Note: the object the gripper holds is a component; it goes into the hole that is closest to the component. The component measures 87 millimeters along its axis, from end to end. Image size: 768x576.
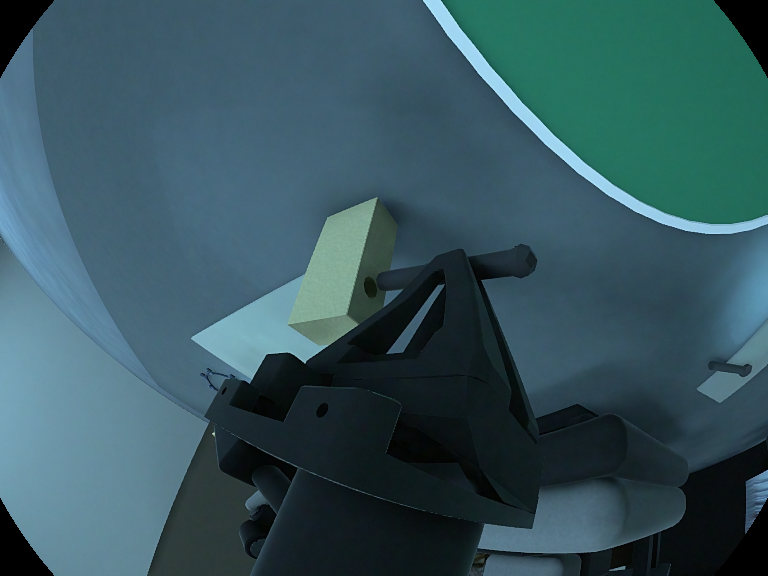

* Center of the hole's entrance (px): [370, 287]
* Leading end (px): [383, 281]
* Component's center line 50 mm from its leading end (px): [459, 270]
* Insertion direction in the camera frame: [-0.84, 0.19, 0.50]

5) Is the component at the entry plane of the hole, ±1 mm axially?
No
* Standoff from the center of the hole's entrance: 8 mm
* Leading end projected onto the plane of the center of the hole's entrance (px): [371, 284]
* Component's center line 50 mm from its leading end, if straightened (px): [469, 261]

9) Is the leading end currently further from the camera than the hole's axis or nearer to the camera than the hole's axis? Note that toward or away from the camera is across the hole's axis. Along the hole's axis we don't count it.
Further

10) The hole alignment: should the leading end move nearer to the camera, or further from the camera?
Nearer

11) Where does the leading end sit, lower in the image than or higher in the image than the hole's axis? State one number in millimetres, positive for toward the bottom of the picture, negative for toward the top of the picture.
-2

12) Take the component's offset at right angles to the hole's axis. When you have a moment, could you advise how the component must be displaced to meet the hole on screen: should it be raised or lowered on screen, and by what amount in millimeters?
Lowered, 2 mm

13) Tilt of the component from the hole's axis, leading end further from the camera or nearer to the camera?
Further
